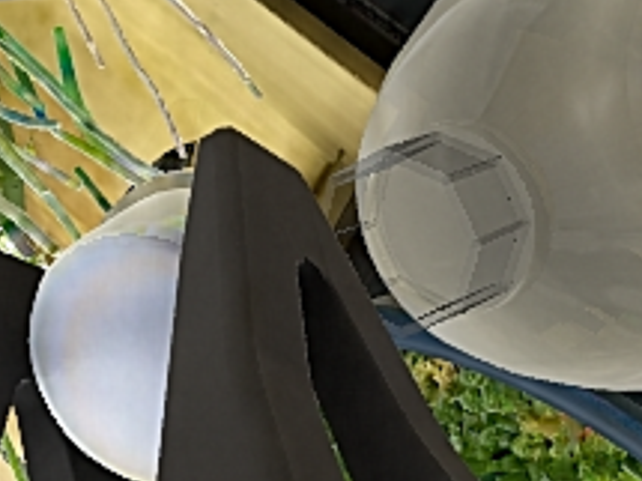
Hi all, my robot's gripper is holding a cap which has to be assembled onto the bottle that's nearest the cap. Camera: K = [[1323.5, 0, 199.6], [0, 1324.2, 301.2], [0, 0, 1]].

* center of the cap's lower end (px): (215, 305)
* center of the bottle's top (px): (392, 244)
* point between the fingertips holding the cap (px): (127, 211)
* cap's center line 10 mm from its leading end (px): (179, 337)
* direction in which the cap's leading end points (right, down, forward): [0.40, -0.34, 0.85]
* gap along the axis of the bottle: 34 mm
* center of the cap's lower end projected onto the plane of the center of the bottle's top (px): (370, 244)
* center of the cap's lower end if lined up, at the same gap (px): (238, 307)
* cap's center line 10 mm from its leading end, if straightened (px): (159, 328)
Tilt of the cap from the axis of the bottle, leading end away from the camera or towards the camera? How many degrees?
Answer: 12° away
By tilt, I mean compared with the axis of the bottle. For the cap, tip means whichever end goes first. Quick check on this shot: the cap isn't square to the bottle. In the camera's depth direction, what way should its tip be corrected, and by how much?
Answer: Toward the camera, 12°
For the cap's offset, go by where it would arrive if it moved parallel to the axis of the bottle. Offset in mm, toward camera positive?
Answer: -3 mm
